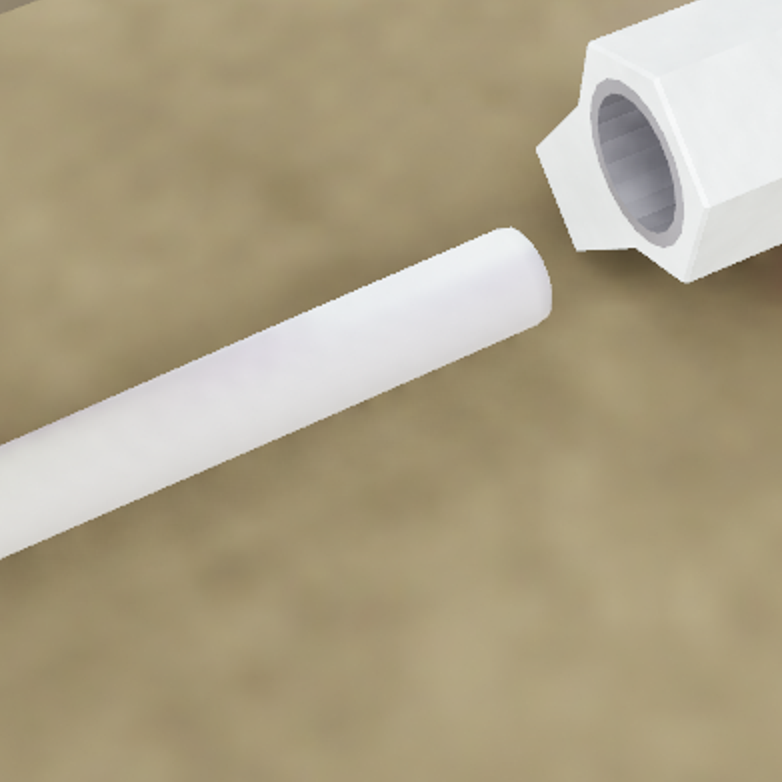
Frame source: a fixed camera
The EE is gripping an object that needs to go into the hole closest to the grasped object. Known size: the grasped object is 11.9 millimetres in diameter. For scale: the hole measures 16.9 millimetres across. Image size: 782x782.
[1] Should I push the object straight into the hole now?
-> No. Shift the object 6.8 mm up in the image and 3.6 mm toward the camera. Then push it straight in.
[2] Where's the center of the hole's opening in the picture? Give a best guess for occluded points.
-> [635, 163]
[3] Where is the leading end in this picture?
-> [533, 269]
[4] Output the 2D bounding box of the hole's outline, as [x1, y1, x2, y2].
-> [598, 93, 675, 233]
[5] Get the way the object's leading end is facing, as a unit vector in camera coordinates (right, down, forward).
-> [0.90, -0.39, 0.18]
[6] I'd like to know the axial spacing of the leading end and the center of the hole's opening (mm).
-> 14.7 mm
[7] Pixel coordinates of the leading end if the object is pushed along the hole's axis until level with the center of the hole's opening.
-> [645, 223]
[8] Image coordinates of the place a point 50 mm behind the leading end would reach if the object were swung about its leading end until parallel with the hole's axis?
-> [125, 437]
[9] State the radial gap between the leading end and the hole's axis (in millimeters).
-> 7.7 mm
